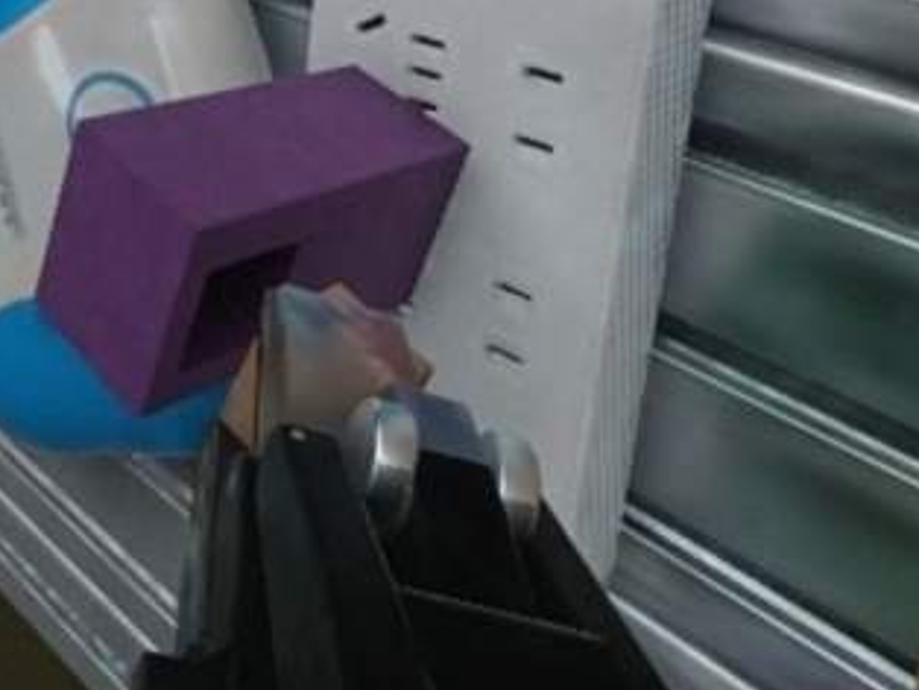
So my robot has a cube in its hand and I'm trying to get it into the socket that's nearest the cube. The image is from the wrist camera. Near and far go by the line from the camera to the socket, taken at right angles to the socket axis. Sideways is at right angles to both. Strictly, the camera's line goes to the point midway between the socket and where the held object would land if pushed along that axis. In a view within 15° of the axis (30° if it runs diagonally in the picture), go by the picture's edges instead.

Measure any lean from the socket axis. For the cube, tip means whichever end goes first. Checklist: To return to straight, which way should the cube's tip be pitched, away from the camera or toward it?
The tip should be pitched 8° away from the camera.

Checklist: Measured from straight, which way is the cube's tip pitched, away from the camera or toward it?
The tip is pitched 8° toward the camera.

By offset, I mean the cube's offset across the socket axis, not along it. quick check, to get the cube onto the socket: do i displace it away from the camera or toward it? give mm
away from the camera, 4.9 mm

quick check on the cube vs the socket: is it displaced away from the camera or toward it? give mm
toward the camera, 4.9 mm

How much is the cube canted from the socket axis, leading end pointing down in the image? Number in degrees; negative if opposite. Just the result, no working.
0

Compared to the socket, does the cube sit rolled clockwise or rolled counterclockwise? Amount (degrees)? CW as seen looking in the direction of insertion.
0°
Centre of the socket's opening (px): [239, 306]
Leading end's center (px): [279, 348]
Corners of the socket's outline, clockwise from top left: [208, 271], [301, 240], [266, 337], [175, 375]
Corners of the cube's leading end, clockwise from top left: [260, 324], [340, 281], [296, 368], [217, 417]
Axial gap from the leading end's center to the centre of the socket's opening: 1.24 cm
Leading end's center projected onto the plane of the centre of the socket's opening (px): [227, 298]
